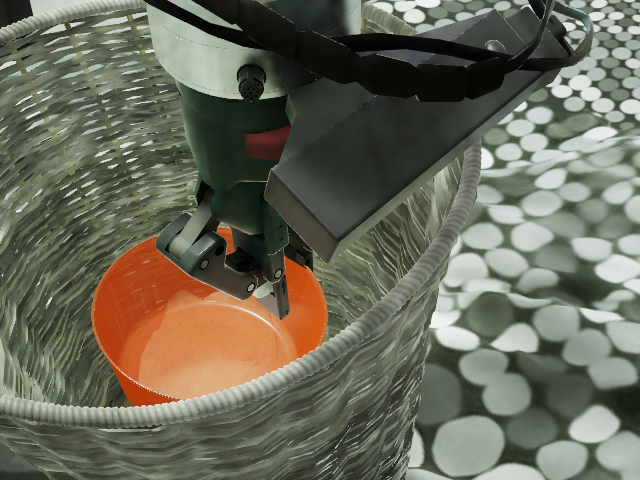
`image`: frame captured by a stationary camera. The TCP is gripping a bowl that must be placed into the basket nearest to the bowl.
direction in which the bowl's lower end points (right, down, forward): [-0.09, 0.71, 0.70]
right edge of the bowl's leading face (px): (294,359)
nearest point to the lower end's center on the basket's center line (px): (215,334)
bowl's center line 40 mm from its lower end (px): (210,317)
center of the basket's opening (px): (216,344)
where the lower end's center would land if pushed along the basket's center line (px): (210,375)
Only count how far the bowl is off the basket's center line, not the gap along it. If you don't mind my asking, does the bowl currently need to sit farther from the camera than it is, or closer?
farther
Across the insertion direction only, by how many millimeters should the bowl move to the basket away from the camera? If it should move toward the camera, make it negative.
+21.1 mm
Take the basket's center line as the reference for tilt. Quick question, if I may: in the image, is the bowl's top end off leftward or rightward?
It is off 6° rightward.
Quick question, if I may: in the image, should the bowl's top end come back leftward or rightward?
It should come back 6° leftward.
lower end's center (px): (209,365)
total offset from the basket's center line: 21.8 mm
